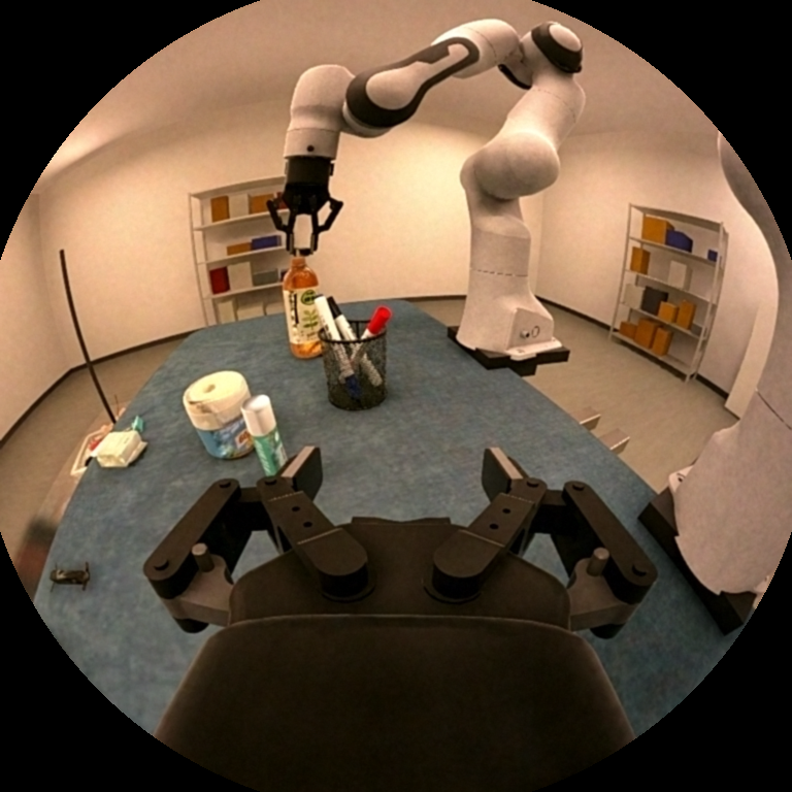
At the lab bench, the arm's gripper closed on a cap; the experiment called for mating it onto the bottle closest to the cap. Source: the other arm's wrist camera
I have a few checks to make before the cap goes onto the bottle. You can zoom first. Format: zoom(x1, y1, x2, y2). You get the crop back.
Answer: zoom(240, 200, 350, 310)
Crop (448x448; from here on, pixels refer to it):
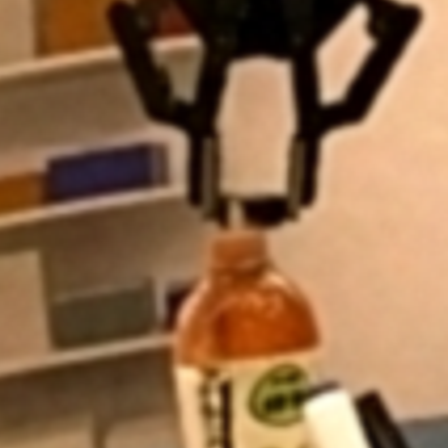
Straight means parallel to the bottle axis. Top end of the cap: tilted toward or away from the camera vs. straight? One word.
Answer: toward
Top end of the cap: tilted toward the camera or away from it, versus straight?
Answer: Toward
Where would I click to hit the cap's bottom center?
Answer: (250, 226)
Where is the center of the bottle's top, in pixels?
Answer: (237, 234)
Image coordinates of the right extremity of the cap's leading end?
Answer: (284, 225)
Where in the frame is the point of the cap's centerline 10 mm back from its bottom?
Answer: (251, 204)
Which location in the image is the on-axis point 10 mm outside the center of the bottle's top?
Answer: (236, 212)
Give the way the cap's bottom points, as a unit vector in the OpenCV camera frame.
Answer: [-0.12, 0.80, 0.58]
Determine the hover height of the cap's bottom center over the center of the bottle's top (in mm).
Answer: 2.4
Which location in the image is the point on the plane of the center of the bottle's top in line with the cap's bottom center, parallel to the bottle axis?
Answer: (251, 231)
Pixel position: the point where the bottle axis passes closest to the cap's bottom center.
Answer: (237, 229)
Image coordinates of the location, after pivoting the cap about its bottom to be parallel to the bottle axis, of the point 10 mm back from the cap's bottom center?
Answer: (249, 204)
